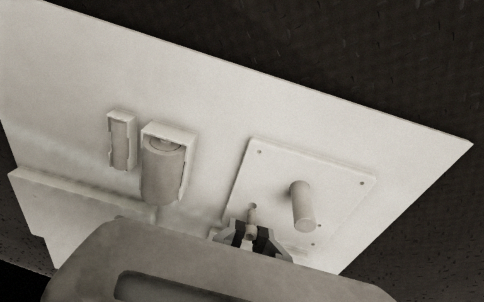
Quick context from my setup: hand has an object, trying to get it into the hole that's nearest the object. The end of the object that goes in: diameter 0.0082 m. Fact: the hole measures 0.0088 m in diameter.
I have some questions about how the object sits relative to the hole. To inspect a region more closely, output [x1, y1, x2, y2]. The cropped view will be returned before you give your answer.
[210, 170, 310, 270]
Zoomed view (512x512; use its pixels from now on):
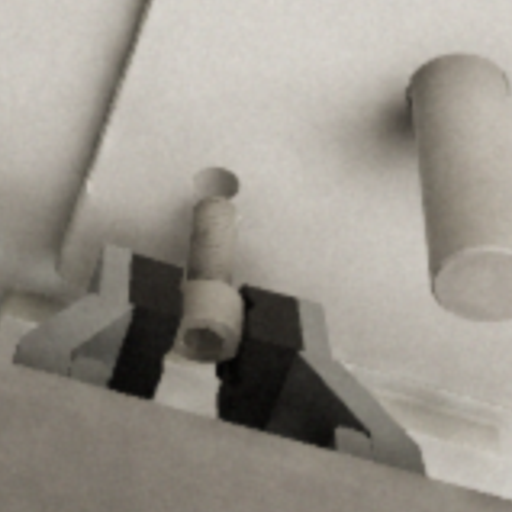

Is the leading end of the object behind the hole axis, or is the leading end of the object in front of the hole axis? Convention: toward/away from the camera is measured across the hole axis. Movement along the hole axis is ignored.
behind

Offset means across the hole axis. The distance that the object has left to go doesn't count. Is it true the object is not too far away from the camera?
No

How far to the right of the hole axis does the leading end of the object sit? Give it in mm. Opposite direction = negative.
+1

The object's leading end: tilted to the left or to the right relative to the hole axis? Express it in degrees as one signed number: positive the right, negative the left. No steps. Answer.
0

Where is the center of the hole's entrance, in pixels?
(215, 184)

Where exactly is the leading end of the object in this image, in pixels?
(215, 210)

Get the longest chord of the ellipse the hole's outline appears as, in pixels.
47 px

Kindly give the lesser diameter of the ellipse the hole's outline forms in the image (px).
33 px

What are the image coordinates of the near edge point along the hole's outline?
(217, 167)

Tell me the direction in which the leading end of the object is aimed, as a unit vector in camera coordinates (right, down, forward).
[0.11, -0.55, 0.83]

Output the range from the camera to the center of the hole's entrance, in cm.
21.9 cm

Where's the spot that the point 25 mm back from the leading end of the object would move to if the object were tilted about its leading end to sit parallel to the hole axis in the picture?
(204, 321)

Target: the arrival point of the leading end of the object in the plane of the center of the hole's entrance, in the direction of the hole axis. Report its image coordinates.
(217, 199)

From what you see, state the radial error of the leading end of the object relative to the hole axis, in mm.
4 mm
